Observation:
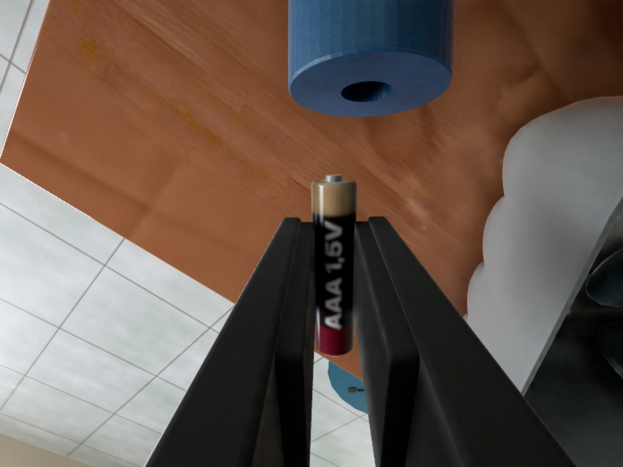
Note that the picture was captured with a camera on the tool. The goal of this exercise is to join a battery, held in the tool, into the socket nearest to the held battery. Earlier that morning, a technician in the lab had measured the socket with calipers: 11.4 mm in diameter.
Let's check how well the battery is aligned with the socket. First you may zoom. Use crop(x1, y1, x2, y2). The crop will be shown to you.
crop(160, 10, 540, 390)
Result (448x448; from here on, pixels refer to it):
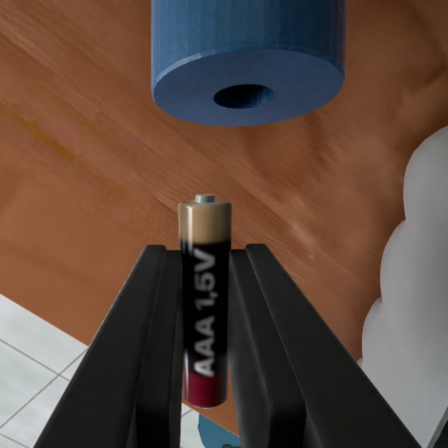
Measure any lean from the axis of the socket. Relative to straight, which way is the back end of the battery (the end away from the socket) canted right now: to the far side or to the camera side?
Far side
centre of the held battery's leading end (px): (205,194)
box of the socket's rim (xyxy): [213, 84, 274, 108]
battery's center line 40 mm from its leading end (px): (204,377)
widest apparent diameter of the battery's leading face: 51 px
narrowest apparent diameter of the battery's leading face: 5 px
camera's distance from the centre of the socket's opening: 7.5 cm
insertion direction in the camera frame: [0.01, -1.00, -0.06]
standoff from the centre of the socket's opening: 18 mm
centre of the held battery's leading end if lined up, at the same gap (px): (242,194)
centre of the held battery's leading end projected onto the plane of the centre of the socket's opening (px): (206,97)
